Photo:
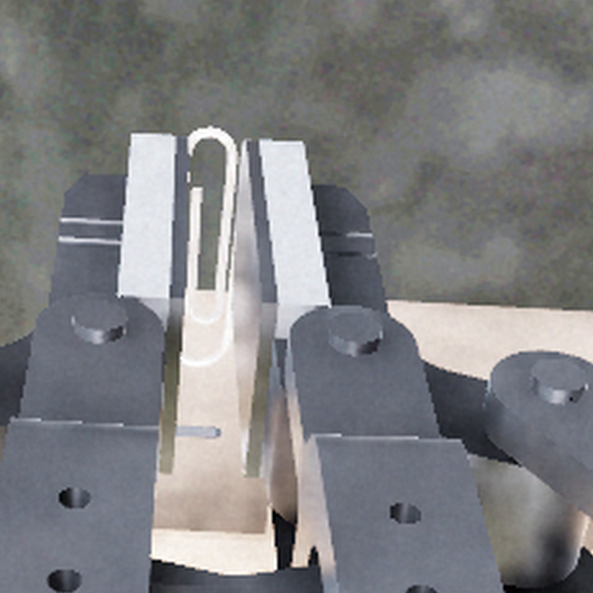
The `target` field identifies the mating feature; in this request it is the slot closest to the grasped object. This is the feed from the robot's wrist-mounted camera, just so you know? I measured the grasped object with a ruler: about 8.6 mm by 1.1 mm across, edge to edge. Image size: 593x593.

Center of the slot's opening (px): (175, 430)
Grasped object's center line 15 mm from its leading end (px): (206, 245)
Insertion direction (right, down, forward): [-0.06, 0.91, 0.41]
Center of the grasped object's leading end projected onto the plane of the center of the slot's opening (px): (190, 432)
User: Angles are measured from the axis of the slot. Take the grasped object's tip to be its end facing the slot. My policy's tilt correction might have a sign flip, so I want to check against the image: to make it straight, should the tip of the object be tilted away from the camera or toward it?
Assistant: The tip should be tilted away from the camera.
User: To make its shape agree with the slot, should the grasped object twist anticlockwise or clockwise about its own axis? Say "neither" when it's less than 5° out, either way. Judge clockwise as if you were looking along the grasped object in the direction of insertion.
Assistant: neither
